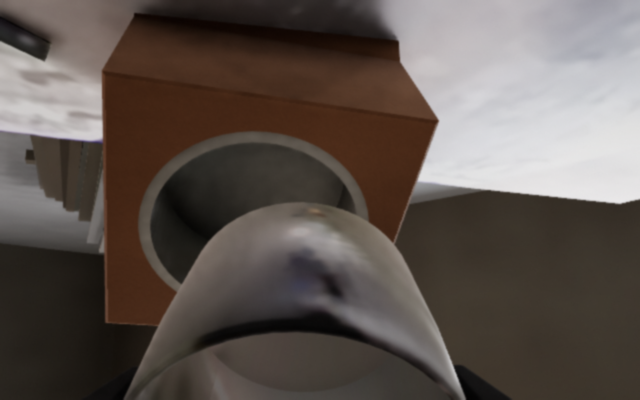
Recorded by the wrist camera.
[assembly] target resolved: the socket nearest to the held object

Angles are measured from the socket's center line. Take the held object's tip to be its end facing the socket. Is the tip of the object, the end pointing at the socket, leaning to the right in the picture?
Yes

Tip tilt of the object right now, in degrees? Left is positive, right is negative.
-5°

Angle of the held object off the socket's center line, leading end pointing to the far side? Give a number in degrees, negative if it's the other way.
11

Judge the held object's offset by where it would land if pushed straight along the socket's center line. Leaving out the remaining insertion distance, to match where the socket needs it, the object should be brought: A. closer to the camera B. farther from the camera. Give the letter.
B

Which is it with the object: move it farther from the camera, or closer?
Move it farther from the camera, 7.8 mm.

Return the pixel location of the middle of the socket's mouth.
(257, 233)

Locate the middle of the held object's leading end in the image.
(302, 302)

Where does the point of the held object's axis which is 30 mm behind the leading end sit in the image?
(300, 385)

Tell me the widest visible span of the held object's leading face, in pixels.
223 px

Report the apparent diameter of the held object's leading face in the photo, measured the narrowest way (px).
187 px

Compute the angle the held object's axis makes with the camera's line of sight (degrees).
35 degrees

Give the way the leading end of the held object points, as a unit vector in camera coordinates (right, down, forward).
[-0.02, -0.41, 0.91]

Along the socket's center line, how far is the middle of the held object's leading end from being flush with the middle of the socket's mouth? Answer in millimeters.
39.9 mm

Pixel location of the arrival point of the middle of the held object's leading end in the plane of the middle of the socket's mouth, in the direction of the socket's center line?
(291, 212)
